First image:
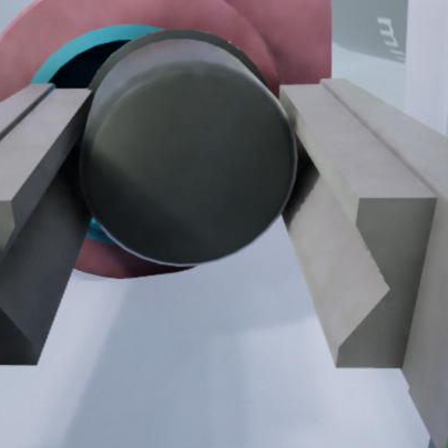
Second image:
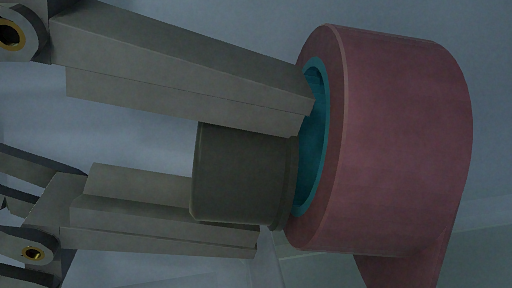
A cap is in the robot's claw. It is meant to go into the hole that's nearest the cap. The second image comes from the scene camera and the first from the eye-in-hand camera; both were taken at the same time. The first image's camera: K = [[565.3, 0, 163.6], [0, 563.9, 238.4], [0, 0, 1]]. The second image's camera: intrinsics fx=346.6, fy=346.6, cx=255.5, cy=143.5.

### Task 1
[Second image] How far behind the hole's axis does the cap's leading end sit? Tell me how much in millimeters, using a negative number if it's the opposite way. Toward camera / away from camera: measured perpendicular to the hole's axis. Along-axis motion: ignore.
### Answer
1.1

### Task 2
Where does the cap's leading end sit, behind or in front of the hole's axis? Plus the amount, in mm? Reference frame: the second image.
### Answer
1.1 mm behind

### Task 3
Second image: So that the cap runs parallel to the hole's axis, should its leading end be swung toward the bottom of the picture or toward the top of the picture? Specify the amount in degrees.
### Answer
0°

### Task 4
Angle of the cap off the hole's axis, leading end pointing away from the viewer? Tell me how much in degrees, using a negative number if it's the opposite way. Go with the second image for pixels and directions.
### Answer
0

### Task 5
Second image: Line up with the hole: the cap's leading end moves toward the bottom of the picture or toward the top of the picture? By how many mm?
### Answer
10.0 mm up
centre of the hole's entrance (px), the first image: (133, 145)
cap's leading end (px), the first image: (177, 129)
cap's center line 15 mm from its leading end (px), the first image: (184, 153)
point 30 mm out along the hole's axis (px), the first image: (133, 203)
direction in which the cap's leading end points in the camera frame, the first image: [-0.06, -0.46, 0.89]
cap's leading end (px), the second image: (281, 167)
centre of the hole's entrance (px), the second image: (301, 136)
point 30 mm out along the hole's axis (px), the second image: (201, 125)
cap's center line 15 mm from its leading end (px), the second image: (232, 162)
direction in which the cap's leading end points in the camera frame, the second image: [0.99, 0.10, 0.13]
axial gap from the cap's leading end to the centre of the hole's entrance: 4.7 mm
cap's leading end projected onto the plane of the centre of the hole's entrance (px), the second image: (296, 169)
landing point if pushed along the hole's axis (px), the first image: (176, 122)
